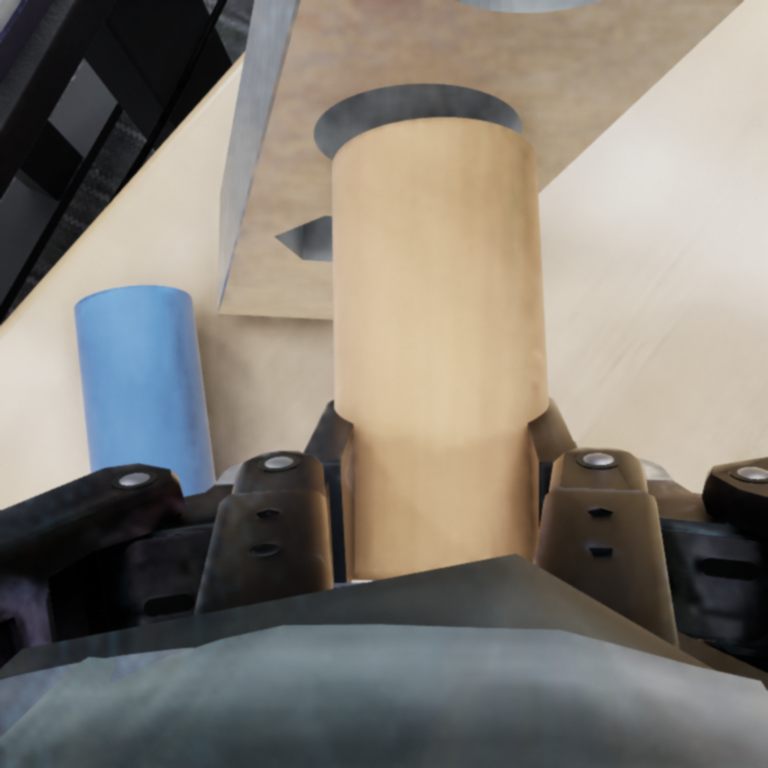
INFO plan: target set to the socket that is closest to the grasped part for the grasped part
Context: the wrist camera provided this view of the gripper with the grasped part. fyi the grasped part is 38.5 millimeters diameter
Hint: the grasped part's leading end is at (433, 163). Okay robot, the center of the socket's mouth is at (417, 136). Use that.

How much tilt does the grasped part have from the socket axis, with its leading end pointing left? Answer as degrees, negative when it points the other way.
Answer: +0.5
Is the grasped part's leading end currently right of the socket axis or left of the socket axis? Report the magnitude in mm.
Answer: Right, 3 mm
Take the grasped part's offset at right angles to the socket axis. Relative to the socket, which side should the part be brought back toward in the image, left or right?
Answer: Left
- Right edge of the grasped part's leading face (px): (537, 159)
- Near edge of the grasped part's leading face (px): (433, 115)
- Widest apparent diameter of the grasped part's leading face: 204 px
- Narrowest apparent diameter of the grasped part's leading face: 86 px
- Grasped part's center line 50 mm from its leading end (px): (441, 429)
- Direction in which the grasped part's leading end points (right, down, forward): [-0.02, -0.98, 0.18]
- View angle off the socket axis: 64.6°
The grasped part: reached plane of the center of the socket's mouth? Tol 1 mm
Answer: No
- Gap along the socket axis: 6 mm
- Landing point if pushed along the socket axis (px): (433, 136)
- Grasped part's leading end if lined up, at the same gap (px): (417, 163)
